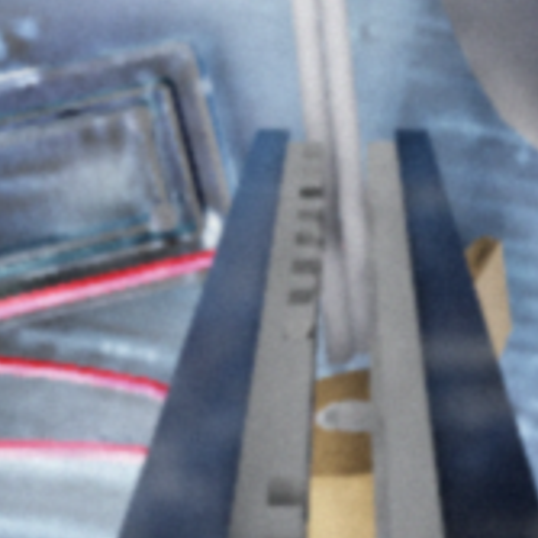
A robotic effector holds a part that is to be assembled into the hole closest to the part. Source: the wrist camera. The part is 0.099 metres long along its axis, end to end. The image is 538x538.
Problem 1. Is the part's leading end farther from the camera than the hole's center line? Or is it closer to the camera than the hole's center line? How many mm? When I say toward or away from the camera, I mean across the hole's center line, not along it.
farther, 7.7 mm
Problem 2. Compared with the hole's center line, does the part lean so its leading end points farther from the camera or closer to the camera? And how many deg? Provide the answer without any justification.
closer, 1°
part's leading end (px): (354,359)
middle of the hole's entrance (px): (360,415)
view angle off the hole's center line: 65°
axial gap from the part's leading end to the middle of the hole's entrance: 2.3 mm
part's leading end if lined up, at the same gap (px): (358,391)
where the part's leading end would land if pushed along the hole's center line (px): (356,381)
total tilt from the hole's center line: 1°
